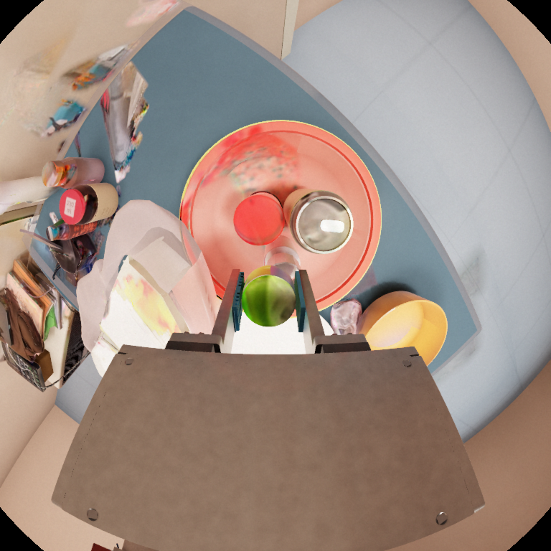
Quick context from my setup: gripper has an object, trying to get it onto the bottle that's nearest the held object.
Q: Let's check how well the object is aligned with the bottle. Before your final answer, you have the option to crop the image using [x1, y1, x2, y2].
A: [210, 220, 340, 350]
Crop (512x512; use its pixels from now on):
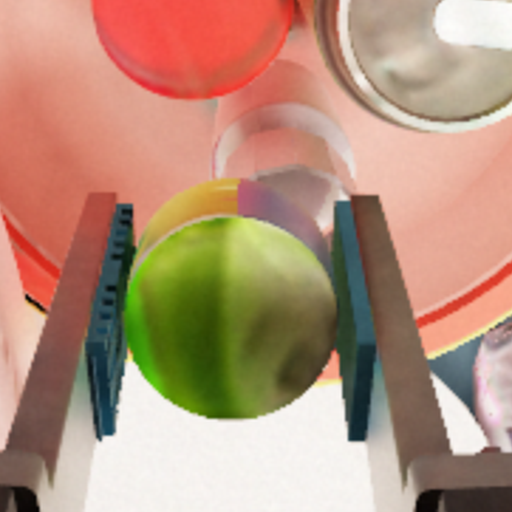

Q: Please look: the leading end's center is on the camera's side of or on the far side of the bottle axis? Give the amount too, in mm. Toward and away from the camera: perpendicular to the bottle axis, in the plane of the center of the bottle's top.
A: camera's side, 0.8 mm

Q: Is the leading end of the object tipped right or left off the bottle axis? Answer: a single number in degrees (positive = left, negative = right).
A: 1

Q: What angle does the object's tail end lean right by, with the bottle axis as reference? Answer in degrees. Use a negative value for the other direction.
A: 1

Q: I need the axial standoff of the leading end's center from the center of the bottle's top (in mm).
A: 21.6 mm

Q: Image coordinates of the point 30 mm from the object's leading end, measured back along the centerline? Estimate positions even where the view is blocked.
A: (231, 316)

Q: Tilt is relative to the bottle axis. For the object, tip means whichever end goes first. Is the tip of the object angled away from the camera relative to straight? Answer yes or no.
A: yes

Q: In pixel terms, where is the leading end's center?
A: (232, 276)

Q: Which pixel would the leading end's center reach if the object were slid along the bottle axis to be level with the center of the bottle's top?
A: (233, 237)

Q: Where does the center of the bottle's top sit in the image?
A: (290, 237)

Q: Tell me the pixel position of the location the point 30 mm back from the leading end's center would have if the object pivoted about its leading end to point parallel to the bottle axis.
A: (231, 346)

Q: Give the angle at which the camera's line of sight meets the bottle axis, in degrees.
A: 22°
